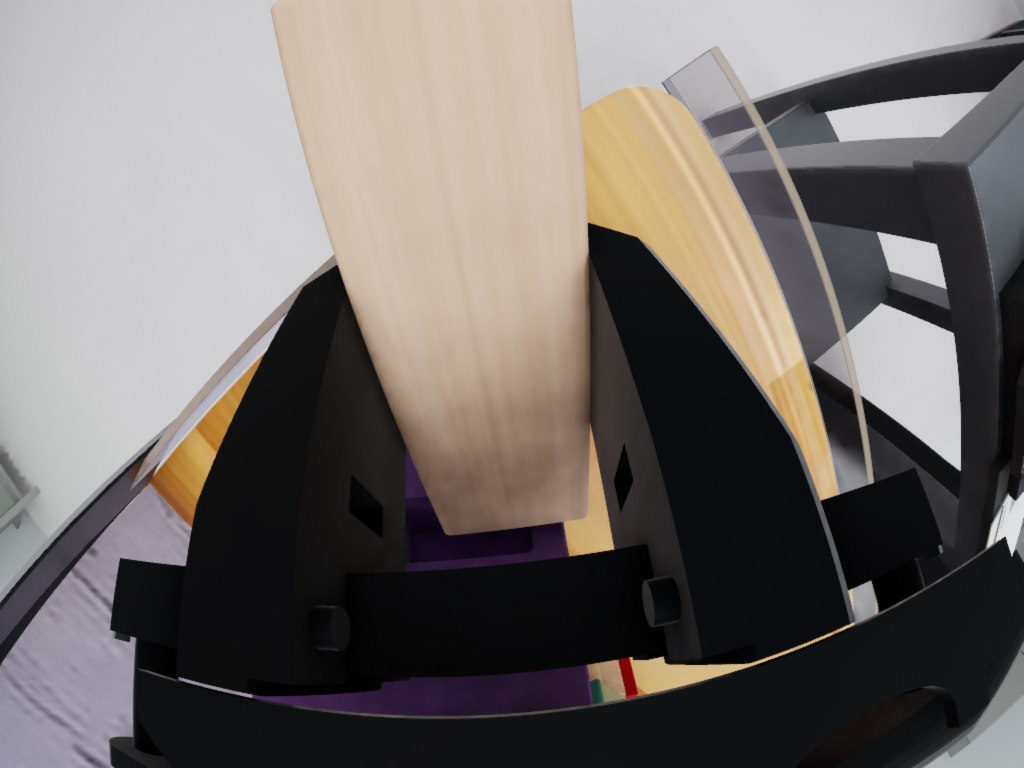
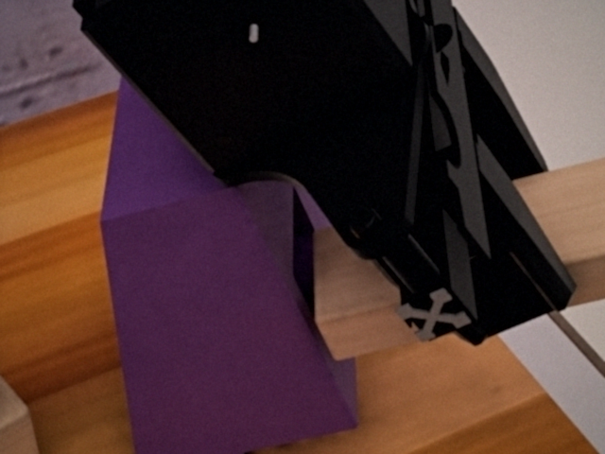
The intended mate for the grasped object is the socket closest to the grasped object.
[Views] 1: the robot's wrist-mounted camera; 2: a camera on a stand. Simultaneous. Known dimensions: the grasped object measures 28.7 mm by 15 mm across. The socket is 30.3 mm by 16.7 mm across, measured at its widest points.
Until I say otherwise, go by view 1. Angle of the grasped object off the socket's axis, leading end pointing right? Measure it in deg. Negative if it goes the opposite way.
0
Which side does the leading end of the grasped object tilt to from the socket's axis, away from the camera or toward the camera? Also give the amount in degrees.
0°
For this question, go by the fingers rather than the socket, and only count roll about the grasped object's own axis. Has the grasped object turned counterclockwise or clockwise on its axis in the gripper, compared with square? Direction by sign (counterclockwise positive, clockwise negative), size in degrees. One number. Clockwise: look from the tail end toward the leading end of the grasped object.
1
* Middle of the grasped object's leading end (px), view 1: (513, 499)
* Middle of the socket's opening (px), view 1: (458, 524)
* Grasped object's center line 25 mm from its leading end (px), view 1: (496, 414)
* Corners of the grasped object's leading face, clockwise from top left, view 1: (446, 479), (575, 462), (588, 519), (445, 538)
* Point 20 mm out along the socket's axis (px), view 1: (436, 467)
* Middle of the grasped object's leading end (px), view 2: (323, 295)
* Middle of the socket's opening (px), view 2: (304, 252)
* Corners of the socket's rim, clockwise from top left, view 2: (293, 183), (315, 231), (316, 323), (292, 275)
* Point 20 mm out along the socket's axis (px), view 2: (386, 232)
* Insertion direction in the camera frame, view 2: [-0.95, 0.24, 0.23]
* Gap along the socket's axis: 3 mm
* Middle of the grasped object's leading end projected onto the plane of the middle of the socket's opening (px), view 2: (308, 298)
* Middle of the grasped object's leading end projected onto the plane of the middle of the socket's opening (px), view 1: (515, 508)
